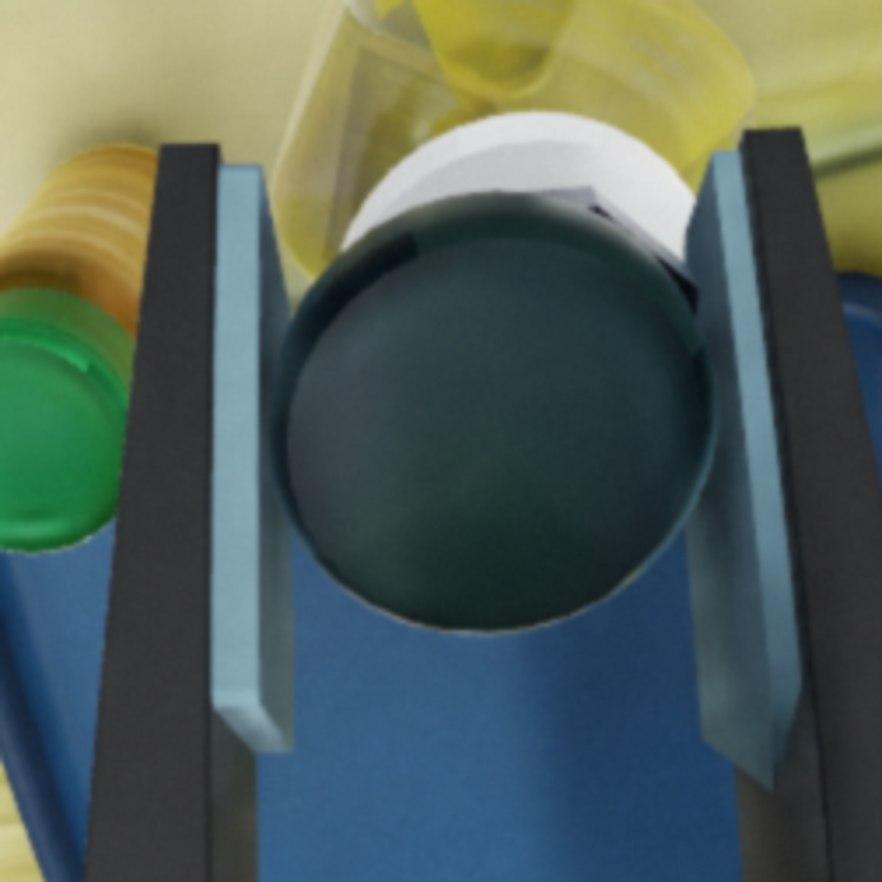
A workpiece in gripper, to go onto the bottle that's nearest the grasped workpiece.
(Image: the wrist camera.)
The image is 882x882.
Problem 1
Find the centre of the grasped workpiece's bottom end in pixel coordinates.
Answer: [488, 401]
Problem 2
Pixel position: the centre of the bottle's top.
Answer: [540, 369]
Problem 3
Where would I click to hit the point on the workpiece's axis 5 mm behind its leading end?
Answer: [492, 422]
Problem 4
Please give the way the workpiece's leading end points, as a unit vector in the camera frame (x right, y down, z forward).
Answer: [-0.03, -0.08, 1.00]
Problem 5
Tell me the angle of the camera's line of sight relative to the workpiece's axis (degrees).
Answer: 18 degrees
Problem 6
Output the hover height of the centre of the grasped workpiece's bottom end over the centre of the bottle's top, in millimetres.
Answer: 4.2 mm
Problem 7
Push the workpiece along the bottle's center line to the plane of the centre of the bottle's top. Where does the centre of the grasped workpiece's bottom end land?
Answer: [486, 379]
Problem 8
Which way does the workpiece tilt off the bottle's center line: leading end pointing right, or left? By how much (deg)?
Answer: left, 1 degree
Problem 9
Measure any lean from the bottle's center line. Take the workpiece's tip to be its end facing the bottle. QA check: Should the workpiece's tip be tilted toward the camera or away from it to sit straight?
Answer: The tip should be tilted 5° toward the camera.
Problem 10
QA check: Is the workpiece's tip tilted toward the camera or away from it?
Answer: The tip is tilted 5° away from the camera.
